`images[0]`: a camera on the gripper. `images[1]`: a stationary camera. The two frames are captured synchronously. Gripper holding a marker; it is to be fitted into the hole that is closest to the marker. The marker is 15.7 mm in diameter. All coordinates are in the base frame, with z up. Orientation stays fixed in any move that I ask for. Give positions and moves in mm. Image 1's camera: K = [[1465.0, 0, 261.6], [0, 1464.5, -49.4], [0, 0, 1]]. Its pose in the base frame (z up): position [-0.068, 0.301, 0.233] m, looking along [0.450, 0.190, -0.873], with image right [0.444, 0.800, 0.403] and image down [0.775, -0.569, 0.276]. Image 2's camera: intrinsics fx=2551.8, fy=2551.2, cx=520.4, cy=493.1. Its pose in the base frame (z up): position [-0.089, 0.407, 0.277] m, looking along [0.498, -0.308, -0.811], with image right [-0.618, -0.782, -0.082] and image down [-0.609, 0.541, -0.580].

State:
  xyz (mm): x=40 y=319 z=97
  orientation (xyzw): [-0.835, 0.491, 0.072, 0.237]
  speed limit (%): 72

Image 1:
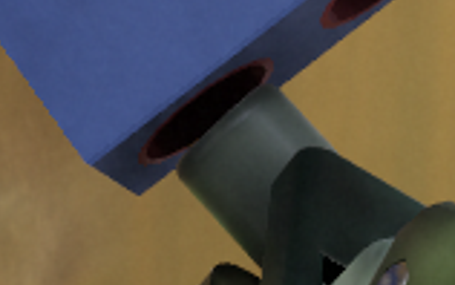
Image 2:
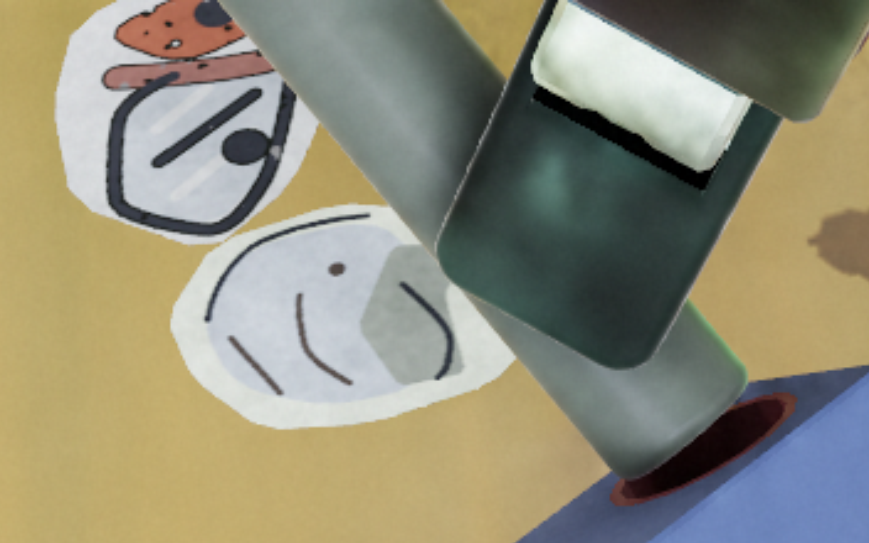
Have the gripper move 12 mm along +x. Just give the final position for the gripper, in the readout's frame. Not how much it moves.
x=52 y=319 z=97
